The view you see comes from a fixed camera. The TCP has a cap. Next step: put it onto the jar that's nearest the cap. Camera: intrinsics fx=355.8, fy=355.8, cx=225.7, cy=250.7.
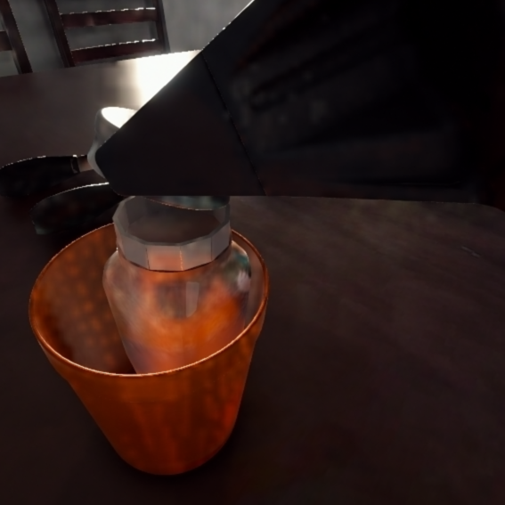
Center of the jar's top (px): [173, 211]
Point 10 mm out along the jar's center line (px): [170, 182]
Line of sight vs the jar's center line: 58°
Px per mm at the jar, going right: 3.3
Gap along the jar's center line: 10.4 mm
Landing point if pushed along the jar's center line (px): [165, 207]
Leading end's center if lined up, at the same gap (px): [170, 180]
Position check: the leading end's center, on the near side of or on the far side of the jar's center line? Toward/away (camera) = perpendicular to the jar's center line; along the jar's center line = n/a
Far side
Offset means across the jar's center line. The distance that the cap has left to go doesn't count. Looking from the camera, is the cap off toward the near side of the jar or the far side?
Far side
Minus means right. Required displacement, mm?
-2.2 mm
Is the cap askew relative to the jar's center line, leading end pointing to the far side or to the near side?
Near side
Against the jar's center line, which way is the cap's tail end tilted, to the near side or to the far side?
Far side
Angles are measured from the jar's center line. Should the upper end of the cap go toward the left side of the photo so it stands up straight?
Yes
